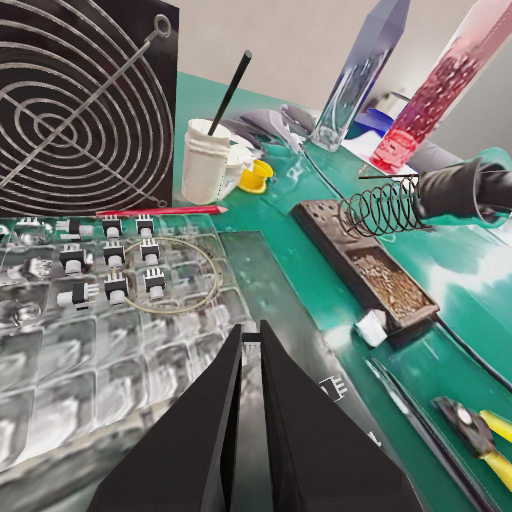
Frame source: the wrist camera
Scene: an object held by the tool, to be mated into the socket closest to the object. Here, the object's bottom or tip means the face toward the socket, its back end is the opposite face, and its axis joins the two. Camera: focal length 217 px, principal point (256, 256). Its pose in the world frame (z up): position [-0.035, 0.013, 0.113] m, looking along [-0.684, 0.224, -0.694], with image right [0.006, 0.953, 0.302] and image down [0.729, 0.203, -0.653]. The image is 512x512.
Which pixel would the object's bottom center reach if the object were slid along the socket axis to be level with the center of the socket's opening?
(247, 342)
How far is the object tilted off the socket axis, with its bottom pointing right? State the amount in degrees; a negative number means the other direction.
3
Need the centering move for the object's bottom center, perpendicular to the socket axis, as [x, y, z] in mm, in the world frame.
[-1.9, -2.1, 0.0]
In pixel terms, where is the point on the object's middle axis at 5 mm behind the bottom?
(250, 339)
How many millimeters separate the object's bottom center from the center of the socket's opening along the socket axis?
2.7 mm
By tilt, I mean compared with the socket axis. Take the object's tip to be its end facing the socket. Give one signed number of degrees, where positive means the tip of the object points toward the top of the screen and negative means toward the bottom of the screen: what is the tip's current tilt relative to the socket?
11
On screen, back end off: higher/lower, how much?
Lower, 11°
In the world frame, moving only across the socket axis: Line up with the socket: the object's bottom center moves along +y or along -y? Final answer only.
-y
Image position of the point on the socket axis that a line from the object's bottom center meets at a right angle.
(244, 337)
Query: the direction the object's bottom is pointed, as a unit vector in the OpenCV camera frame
[-0.25, 0.52, 0.82]
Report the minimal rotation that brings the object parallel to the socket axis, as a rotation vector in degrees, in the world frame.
[-3, -11, 0]
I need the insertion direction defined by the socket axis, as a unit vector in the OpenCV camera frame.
[-0.30, 0.65, 0.69]
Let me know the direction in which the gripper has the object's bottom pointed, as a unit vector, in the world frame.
[-0.18, 0.05, -0.98]
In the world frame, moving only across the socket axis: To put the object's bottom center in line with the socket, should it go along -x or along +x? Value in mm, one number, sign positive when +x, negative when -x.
-1.9
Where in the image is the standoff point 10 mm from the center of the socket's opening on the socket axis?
(248, 331)
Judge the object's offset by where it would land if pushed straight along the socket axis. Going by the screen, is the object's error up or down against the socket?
The error is down on the screen.
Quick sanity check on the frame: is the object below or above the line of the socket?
Below
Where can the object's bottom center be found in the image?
(248, 341)
